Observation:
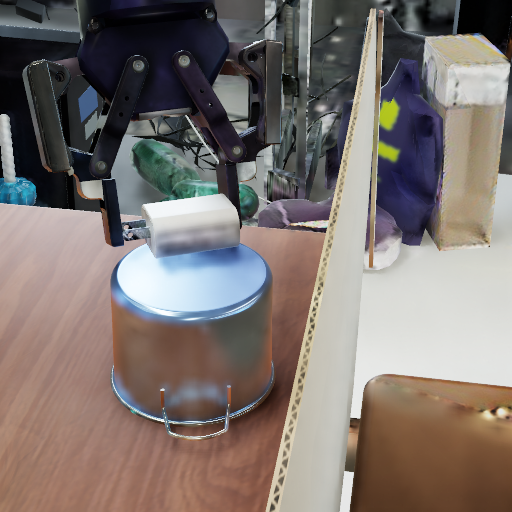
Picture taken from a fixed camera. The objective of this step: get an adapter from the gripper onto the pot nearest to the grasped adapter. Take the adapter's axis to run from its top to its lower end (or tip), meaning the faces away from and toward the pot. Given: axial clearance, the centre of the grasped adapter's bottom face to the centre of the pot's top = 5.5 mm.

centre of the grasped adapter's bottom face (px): x=191, y=244
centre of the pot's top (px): x=193, y=270
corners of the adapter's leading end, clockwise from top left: x=145, y=241, x=224, y=229, x=239, y=248, x=156, y=261
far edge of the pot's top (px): x=192, y=233
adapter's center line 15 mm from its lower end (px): x=189, y=219
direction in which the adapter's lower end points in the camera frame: [0.04, 0.92, 0.38]
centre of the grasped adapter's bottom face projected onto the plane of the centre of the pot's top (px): x=191, y=253

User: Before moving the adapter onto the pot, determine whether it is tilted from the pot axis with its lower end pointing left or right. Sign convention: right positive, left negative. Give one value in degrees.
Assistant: 3

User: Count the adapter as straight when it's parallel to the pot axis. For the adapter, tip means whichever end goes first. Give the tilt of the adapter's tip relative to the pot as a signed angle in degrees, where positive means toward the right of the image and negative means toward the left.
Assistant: +3°

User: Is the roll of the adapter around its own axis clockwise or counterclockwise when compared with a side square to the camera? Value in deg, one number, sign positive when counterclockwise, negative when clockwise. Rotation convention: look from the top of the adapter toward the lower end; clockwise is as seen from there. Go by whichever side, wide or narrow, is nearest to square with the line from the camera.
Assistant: 12

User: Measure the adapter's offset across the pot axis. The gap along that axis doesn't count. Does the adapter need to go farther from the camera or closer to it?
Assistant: Closer to the camera, by 19.4 mm.

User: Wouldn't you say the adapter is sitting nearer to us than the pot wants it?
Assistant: No

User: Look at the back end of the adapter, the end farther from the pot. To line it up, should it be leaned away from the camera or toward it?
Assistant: Toward it

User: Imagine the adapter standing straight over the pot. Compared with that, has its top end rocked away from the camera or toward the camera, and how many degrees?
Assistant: Away from the camera, 7 degrees.
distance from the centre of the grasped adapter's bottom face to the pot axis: 19.4 mm
